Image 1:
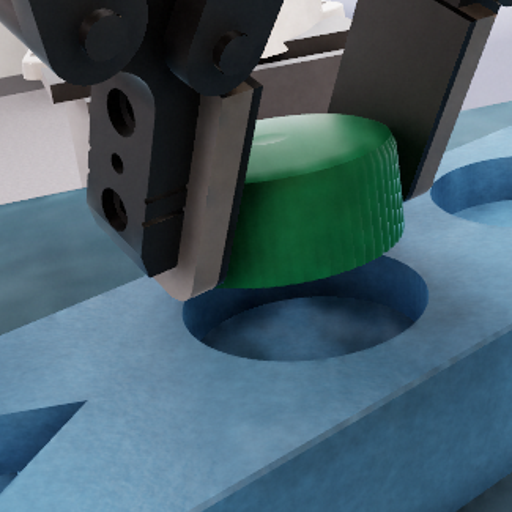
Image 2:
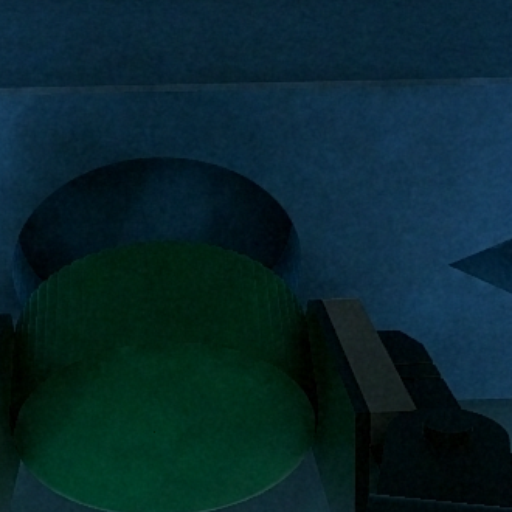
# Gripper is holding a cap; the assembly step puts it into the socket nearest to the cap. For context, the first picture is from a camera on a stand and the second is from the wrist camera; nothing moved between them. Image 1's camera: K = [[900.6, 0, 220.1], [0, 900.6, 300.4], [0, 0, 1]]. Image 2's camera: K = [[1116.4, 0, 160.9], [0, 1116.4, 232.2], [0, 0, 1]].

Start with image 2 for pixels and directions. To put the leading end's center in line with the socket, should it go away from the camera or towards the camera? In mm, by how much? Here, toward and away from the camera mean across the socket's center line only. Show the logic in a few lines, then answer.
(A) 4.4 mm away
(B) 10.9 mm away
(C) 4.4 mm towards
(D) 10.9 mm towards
Image 2: leading end at [161, 341], socket at [157, 272]
Image 1: leading end at [281, 239], socket at [303, 297]
Let g be the gap along the axis, d the offset away from image 2's camera, and s the offset to the right in image 2
s ≈ -0.1 mm
In image 2 it looks 9.9 mm out along the axis: 0.68 g + 0.73 d = 9.9
In image 1 it looks -2.8 mm across the axis (right is positive): -0.66 d - 0.75 s = -2.8
Solving: g = 9.9 mm, d = 4.4 mm
Answer: C

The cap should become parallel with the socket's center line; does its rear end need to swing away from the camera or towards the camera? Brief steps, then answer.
If it were straight, the cap would be seen about 47° from end-on
It's seen about 51° from end-on
Its rear end leans 51 - 47 = 4° away from the camera, so its leading end points towards the camera
Answer: Towards

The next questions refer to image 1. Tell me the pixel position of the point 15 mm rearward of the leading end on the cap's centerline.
[269, 155]

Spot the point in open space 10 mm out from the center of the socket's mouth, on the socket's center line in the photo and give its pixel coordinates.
[298, 245]

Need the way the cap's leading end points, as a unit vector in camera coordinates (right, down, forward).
[0.16, 0.91, 0.39]

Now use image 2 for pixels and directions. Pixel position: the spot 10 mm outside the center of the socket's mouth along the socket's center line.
[160, 321]

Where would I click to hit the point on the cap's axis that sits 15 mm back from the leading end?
[165, 428]

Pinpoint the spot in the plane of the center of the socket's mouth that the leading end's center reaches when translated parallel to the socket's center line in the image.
[158, 293]

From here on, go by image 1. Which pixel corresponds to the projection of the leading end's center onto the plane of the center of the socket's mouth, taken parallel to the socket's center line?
[287, 291]

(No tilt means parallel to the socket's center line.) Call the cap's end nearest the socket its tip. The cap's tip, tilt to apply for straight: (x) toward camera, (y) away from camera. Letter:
y

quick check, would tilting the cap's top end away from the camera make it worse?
yes
